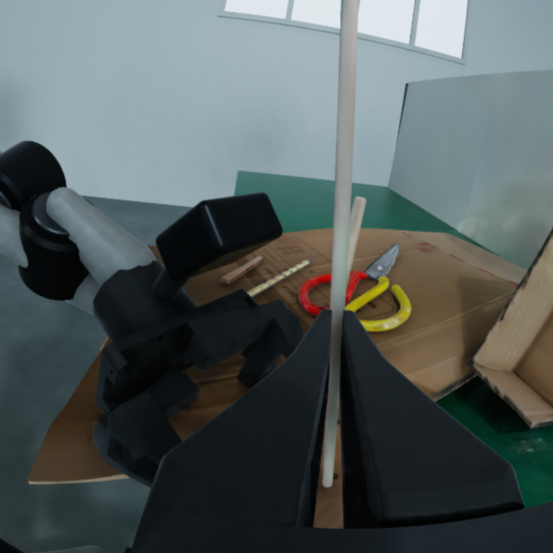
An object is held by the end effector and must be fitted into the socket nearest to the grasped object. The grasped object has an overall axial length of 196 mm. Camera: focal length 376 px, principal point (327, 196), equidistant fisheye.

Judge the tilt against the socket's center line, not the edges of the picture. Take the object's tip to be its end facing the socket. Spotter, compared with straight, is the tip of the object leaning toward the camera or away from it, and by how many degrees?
Away from the camera, 6°
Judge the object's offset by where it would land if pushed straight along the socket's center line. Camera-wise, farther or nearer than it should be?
Nearer
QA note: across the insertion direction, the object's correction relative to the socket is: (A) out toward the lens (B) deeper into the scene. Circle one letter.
B
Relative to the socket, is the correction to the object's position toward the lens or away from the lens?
Away from the lens
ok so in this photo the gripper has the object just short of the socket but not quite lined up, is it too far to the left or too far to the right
too far to the left
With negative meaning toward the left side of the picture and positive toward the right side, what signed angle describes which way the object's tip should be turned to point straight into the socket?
-5°
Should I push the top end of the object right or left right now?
Right
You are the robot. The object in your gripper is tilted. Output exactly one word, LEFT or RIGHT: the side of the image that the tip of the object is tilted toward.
RIGHT
